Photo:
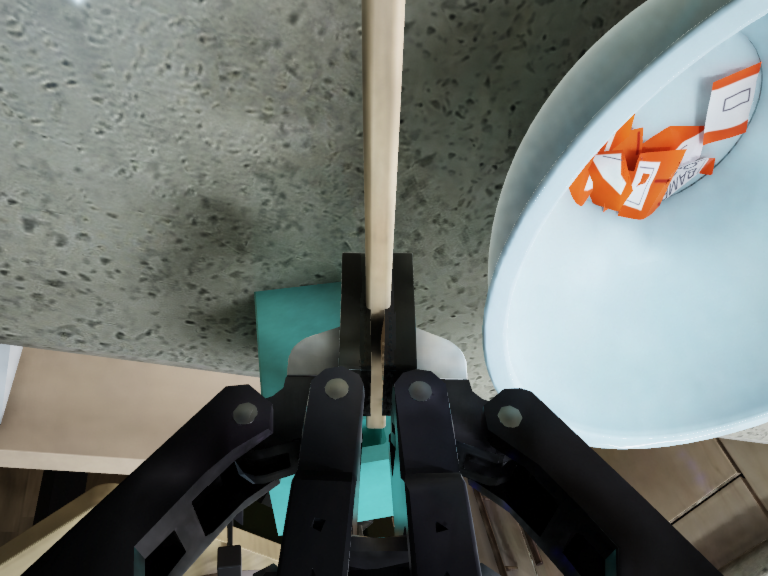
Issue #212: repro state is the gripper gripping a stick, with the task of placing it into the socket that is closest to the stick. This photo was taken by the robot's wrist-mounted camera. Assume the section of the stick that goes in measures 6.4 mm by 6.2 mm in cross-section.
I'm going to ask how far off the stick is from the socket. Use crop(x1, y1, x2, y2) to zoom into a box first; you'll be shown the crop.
crop(310, 340, 460, 490)
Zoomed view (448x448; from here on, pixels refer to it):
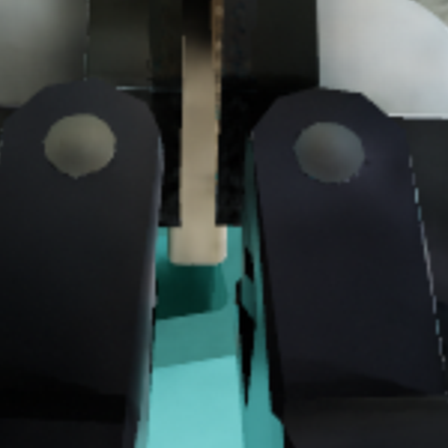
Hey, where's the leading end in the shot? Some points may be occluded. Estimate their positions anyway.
(196,239)
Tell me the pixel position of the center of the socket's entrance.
(175,275)
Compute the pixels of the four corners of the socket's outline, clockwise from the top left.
(121,242), (212,228), (231,308), (136,323)
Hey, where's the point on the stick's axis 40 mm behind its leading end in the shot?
(200,35)
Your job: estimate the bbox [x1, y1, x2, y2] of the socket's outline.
[121, 228, 231, 323]
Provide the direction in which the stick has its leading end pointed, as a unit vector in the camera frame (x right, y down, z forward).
[-0.02, 0.63, 0.78]
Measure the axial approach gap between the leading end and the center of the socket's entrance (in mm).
9.3 mm
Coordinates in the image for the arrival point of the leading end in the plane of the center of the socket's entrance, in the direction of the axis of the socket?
(195,287)
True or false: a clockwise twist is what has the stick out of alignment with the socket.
True
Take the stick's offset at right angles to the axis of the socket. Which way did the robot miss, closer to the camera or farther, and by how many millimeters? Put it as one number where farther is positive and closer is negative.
-1.5 mm
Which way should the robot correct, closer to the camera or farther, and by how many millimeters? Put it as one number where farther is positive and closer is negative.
+1.5 mm
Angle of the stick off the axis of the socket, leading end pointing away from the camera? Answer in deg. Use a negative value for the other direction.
7.1
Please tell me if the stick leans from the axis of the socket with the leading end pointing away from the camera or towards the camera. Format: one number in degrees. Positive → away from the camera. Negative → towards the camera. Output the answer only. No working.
7.1
